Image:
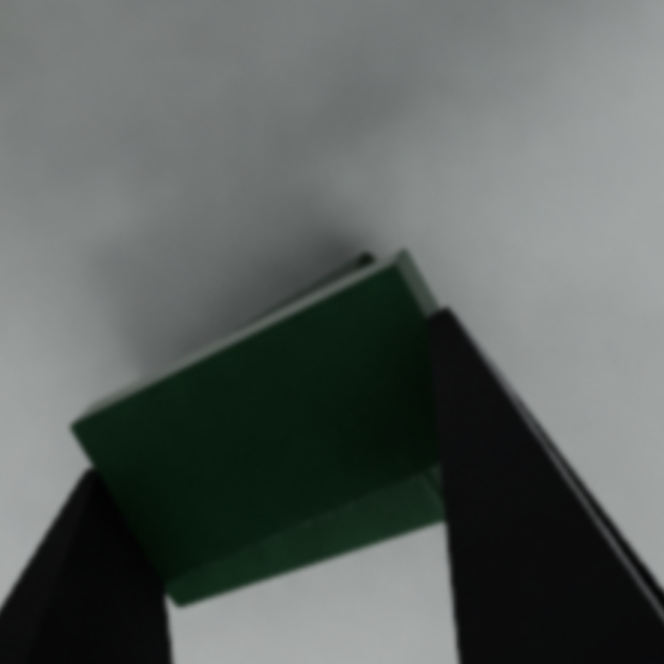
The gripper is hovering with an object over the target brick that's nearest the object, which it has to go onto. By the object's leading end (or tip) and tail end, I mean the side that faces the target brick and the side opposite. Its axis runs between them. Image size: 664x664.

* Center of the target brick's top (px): (263, 505)
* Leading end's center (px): (287, 410)
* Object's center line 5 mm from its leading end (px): (276, 427)
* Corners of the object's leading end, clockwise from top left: (89, 404), (406, 245), (504, 418), (182, 558)
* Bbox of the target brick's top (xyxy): [82, 378, 459, 614]
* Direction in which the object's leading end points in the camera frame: [0.29, -0.29, 0.91]
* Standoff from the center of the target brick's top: 7 mm
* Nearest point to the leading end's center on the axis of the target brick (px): (248, 538)
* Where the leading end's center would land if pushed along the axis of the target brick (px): (302, 379)
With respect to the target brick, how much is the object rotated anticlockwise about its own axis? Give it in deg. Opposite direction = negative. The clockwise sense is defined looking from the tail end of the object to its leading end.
1.1
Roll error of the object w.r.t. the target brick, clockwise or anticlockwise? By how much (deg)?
1.1° anticlockwise
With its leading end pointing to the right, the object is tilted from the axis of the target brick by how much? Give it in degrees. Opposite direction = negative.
4.0
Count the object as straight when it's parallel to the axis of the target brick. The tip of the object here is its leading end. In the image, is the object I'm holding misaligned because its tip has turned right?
Yes
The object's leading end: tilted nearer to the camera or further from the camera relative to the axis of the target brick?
Further
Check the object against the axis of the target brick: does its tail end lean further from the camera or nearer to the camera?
Nearer
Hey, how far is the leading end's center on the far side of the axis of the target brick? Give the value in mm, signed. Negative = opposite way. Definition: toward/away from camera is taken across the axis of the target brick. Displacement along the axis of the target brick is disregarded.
-20
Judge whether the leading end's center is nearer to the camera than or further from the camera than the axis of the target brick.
Nearer
